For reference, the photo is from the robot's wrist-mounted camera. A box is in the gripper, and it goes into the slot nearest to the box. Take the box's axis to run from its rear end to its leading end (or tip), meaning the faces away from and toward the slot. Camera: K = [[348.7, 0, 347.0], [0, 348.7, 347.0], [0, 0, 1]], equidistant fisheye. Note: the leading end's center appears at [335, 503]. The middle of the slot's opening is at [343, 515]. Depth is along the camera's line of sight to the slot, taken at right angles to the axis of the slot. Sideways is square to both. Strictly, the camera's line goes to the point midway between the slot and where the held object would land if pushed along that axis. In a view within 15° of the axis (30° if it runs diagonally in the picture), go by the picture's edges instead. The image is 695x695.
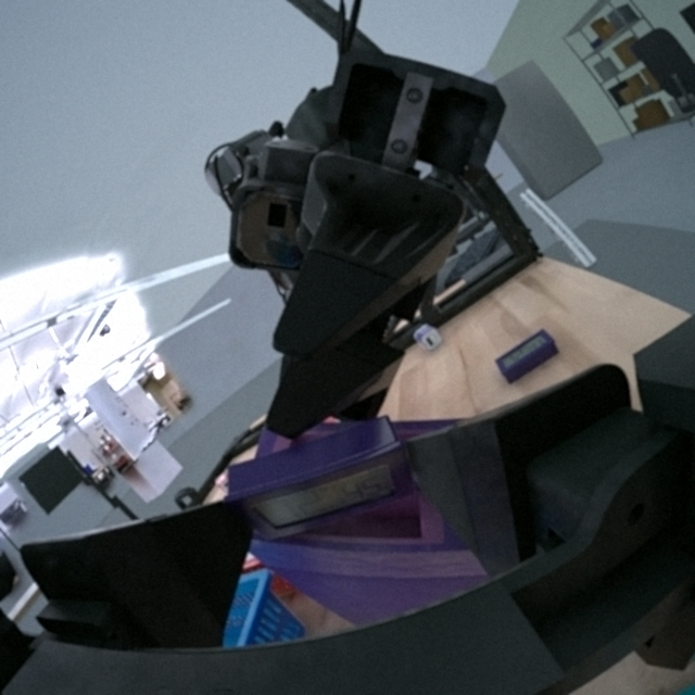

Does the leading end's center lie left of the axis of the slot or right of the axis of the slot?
left

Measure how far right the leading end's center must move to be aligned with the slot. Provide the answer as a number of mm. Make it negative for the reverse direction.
1

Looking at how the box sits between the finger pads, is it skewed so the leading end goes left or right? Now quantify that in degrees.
0 degrees

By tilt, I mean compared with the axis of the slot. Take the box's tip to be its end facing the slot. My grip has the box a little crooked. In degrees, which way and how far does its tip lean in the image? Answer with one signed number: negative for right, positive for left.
-4°

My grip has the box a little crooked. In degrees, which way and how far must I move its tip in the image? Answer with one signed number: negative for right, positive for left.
4°

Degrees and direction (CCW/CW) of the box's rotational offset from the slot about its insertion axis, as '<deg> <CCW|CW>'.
20 CCW

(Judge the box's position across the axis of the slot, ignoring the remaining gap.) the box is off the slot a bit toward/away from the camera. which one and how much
away, 3 mm

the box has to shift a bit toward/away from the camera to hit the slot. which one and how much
toward, 3 mm

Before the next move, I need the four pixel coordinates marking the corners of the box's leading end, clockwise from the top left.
[263, 506], [402, 462], [415, 494], [266, 540]

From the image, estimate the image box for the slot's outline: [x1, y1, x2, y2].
[265, 491, 423, 538]

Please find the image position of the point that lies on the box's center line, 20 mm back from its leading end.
[319, 478]

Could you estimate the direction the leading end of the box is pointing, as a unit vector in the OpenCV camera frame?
[0.24, 0.75, 0.62]

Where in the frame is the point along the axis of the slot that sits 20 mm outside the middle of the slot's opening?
[333, 492]

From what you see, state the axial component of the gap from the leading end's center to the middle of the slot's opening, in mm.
6

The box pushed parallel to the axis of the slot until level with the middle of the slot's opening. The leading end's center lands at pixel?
[338, 510]

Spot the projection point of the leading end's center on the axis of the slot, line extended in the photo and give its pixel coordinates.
[340, 508]
